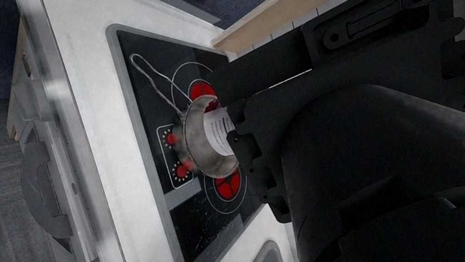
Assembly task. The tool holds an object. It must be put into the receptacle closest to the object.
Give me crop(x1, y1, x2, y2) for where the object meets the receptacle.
crop(120, 50, 280, 210)
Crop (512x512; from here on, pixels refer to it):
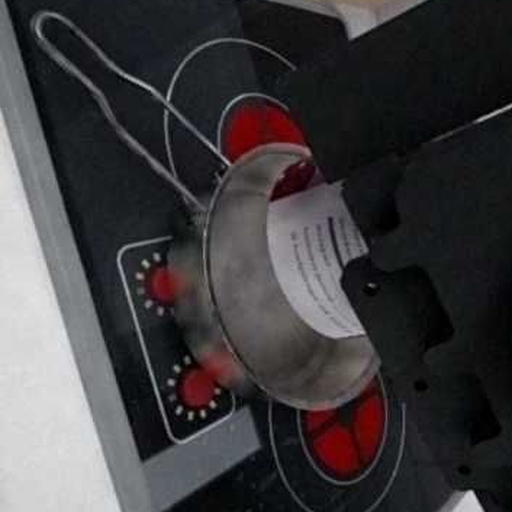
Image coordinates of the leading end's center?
(333, 246)
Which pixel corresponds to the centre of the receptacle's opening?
(315, 272)
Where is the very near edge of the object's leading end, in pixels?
(270, 262)
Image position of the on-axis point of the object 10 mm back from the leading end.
(356, 240)
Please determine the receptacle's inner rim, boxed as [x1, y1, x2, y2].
[210, 148, 389, 402]
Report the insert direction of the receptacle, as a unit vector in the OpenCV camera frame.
[-0.78, 0.20, 0.60]
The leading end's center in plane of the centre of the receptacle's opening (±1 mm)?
No
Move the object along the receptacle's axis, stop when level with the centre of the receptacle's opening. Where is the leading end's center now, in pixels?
(302, 255)
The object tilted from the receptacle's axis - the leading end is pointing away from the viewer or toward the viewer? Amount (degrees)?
1 deg toward
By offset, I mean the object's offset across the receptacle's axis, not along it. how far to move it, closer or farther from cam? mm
farther, 4.6 mm
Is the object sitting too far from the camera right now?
No
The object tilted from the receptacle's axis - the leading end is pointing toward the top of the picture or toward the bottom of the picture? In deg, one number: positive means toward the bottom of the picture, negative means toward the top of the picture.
-1
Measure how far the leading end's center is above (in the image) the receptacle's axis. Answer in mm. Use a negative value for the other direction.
7.0
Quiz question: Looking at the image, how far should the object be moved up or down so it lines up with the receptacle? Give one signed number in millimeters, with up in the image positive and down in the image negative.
-7.0 mm
